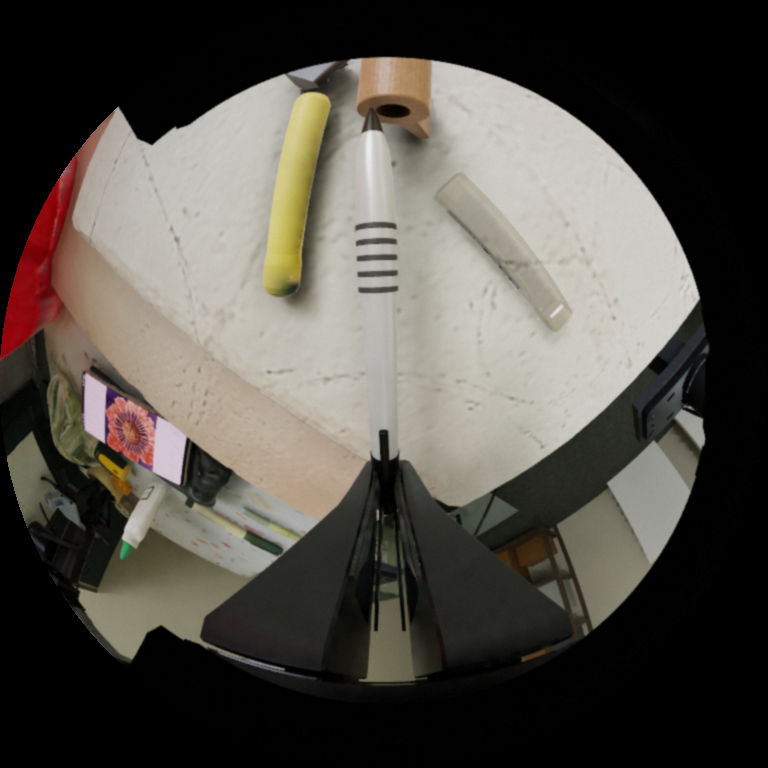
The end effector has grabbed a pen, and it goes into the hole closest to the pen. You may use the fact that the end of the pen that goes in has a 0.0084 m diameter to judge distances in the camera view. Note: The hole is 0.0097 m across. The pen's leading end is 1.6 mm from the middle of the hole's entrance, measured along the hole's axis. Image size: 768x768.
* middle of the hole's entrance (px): (393, 111)
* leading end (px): (371, 107)
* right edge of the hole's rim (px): (410, 112)
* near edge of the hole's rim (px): (394, 104)
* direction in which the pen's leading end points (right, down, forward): [-0.03, -0.90, -0.43]
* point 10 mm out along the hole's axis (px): (391, 139)
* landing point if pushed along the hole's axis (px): (371, 103)

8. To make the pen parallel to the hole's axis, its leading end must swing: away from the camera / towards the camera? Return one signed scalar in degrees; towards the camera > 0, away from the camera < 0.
+6

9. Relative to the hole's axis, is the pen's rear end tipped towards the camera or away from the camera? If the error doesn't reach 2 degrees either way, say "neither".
towards

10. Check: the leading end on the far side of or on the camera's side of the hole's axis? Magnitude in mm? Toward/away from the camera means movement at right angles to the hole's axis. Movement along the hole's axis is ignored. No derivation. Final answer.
camera's side, 4.6 mm

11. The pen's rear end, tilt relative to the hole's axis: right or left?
right
